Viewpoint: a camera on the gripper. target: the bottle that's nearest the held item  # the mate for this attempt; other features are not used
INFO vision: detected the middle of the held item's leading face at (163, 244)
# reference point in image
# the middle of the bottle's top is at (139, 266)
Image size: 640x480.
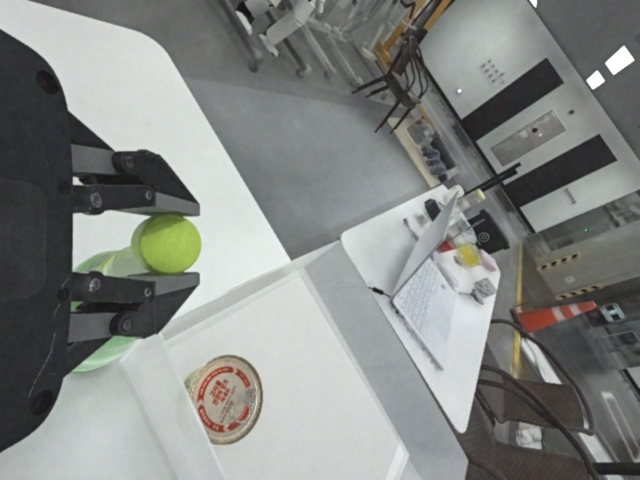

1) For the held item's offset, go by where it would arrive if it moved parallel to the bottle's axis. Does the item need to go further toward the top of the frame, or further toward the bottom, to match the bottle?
Further toward the bottom

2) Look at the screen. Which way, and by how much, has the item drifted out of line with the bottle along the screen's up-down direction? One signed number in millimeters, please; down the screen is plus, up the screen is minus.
-1.8 mm

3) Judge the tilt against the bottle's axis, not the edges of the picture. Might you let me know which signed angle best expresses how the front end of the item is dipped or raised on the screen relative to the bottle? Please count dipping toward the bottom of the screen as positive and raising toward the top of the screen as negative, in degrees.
-23°

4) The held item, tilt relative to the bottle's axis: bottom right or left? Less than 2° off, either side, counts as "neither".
left
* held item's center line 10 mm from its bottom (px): (171, 244)
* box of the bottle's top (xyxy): [112, 245, 164, 287]
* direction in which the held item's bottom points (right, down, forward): [-0.74, 0.01, 0.68]
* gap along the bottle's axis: 26.8 mm
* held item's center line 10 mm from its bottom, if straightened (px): (171, 235)
